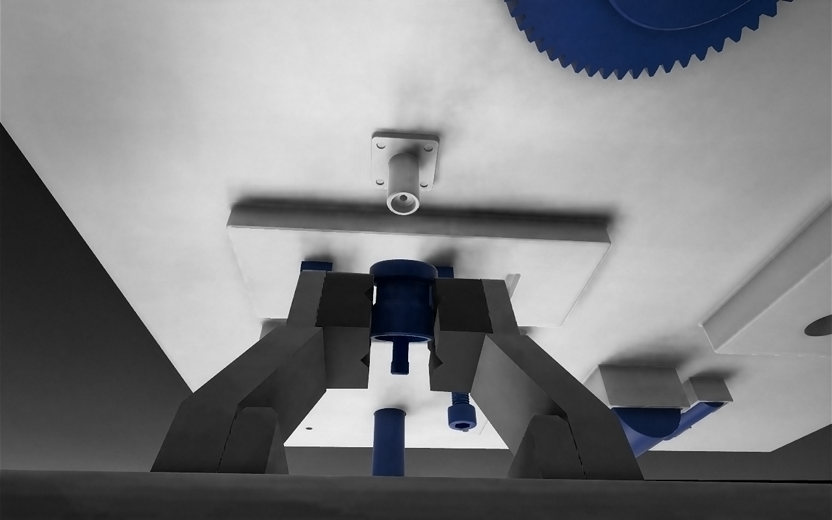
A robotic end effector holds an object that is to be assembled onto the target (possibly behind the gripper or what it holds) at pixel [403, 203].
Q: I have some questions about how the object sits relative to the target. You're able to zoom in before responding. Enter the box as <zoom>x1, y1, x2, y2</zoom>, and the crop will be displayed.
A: <zoom>270, 100, 540, 370</zoom>
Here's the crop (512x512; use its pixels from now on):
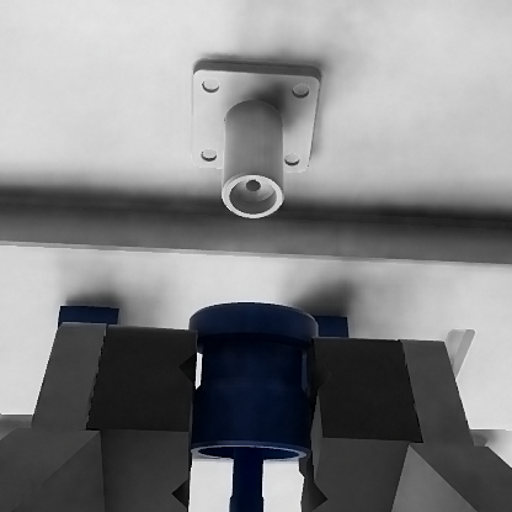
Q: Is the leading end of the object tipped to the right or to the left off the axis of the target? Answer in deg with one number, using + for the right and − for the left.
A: +2
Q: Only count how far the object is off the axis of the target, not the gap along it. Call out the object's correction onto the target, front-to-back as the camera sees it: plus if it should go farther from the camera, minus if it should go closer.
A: +2 mm
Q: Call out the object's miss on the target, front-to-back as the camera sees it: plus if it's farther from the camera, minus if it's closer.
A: -2 mm
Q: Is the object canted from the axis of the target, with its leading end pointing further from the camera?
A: no
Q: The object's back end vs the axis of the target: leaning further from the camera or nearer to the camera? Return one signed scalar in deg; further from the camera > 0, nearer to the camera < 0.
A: +23
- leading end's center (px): (253,319)
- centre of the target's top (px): (253,197)
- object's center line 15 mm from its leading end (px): (248,453)
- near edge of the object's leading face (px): (252,301)
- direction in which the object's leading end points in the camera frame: [0.03, -0.96, 0.29]
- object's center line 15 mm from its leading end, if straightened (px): (253,434)
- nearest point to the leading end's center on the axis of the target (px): (252,331)
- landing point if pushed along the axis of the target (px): (254,185)
